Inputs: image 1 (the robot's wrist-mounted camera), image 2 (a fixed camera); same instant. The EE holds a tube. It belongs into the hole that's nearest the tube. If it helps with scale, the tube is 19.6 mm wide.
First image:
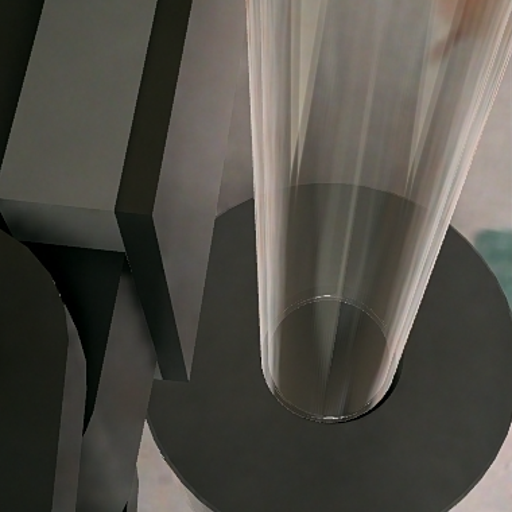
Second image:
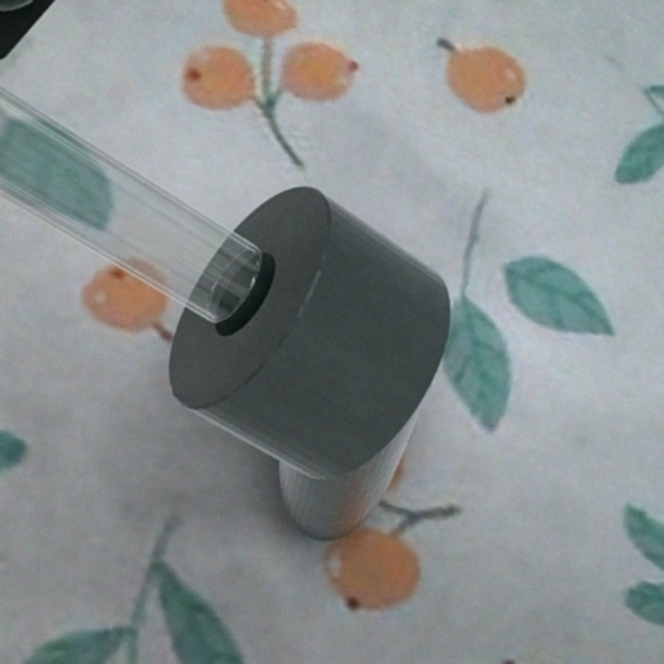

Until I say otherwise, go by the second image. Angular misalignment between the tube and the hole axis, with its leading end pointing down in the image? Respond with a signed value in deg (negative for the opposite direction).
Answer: -1
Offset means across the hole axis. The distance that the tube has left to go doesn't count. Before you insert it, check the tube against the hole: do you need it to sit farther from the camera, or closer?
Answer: Farther
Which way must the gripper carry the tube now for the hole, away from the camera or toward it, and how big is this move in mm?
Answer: Away from the camera, 2.0 mm.
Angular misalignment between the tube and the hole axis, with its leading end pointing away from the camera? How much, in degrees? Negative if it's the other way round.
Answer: -1
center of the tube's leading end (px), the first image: [328, 357]
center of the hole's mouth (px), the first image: [332, 352]
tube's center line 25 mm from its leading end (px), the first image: [338, 297]
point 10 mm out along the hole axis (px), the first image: [335, 332]
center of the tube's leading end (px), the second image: [234, 284]
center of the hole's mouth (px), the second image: [244, 294]
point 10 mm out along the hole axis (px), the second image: [210, 272]
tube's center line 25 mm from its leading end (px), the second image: [143, 228]
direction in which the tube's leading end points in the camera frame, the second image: [0.76, 0.47, 0.46]
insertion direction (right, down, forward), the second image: [0.75, 0.47, 0.47]
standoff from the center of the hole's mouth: 4.3 mm
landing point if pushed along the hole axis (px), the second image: [249, 293]
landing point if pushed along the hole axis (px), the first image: [327, 365]
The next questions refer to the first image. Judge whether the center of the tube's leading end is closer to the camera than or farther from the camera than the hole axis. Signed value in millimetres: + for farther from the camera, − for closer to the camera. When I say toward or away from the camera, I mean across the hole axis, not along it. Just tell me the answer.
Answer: -2.1
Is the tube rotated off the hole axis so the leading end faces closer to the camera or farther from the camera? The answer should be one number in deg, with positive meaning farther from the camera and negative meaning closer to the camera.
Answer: -1
